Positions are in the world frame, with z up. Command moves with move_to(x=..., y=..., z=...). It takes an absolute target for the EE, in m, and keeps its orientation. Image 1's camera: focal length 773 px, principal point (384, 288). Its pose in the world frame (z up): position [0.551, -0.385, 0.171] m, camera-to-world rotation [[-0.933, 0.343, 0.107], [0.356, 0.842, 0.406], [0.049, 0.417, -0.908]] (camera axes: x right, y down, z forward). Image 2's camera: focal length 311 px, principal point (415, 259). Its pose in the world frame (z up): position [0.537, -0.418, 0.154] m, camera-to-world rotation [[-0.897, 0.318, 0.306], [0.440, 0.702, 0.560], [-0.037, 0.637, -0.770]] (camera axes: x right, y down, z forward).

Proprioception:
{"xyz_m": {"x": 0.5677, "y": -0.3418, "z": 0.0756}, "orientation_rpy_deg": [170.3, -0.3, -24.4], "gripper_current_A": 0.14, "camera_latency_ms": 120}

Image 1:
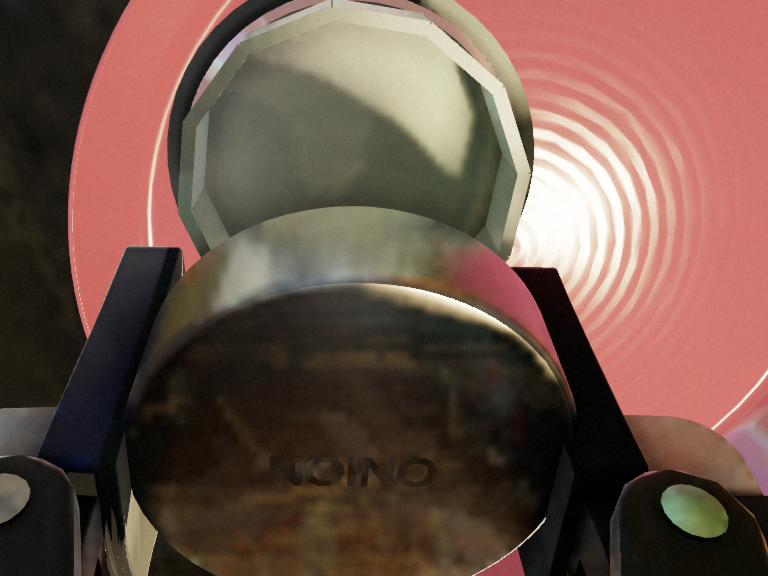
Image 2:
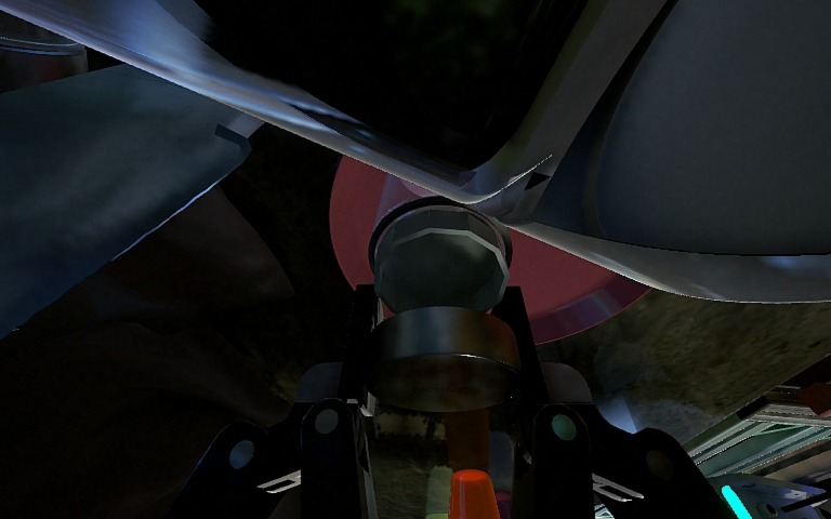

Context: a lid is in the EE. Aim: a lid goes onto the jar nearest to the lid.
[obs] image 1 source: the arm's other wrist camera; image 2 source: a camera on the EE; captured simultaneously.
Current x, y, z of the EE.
{"x": 0.5677, "y": -0.3418, "z": 0.0756}

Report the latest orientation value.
[170.3, -0.3, -24.4]

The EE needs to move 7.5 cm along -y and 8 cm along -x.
move_to(x=0.4877, y=-0.4168, z=0.0756)

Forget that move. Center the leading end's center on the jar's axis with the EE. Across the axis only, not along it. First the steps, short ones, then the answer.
Now at {"x": 0.5677, "y": -0.3418, "z": 0.0756}
Move by {"x": -0.0077, "y": -0.0179, "z": 0.0000}
x: 0.5677 - 0.0077 = 0.5600
y: -0.3418 - 0.0179 = -0.3597
z: 0.0756 + 0.0000 = 0.0756
Final answer: move_to(x=0.5600, y=-0.3597, z=0.0756)
